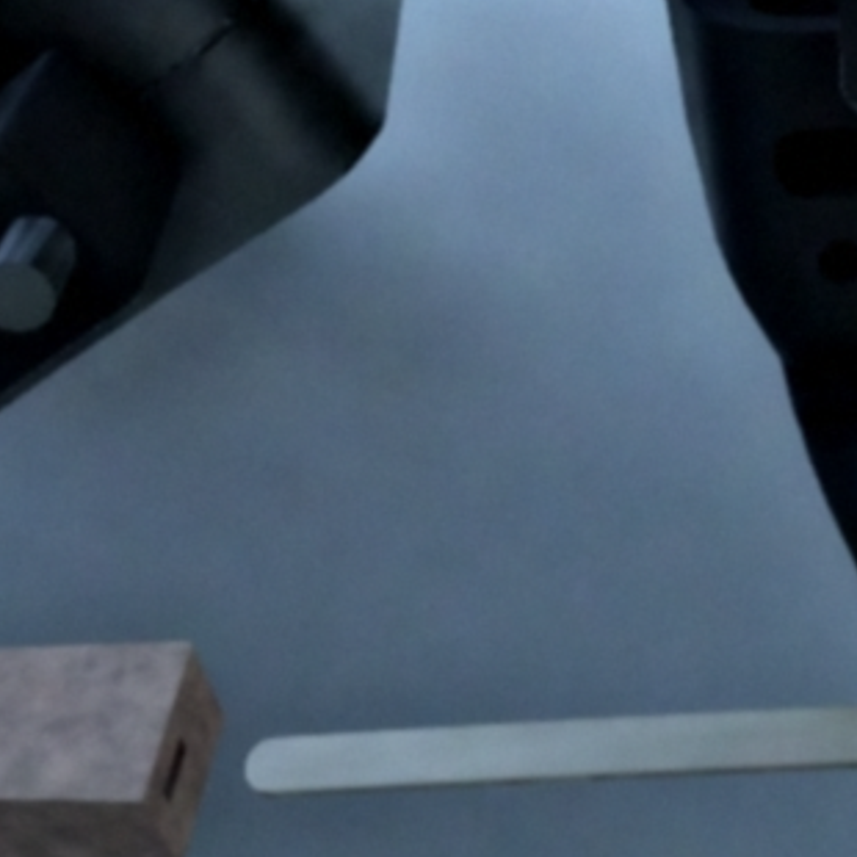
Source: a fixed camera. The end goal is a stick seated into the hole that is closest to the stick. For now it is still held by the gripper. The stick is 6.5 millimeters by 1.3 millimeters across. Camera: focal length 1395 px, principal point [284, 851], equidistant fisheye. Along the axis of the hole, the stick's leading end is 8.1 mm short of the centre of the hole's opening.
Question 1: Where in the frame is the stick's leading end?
[246, 769]

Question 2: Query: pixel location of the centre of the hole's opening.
[174, 770]

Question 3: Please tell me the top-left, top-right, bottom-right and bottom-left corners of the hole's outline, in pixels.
[180, 735], [186, 748], [169, 805], [162, 792]

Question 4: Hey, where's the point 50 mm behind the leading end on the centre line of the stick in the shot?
[745, 742]

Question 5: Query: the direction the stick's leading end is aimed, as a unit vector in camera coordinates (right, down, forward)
[-0.97, 0.04, 0.26]

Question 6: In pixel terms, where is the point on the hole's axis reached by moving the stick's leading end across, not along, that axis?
[248, 770]

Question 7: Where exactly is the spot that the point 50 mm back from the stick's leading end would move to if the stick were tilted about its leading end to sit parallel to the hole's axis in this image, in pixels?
[747, 777]

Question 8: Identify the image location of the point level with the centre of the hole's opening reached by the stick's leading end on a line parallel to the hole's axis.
[173, 768]

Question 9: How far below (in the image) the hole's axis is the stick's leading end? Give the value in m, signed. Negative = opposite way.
-0.0002

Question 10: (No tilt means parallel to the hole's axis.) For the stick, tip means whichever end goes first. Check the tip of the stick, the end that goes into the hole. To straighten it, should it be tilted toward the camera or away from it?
Away from it

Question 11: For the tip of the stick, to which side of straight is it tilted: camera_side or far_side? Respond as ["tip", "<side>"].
["tip", "camera_side"]
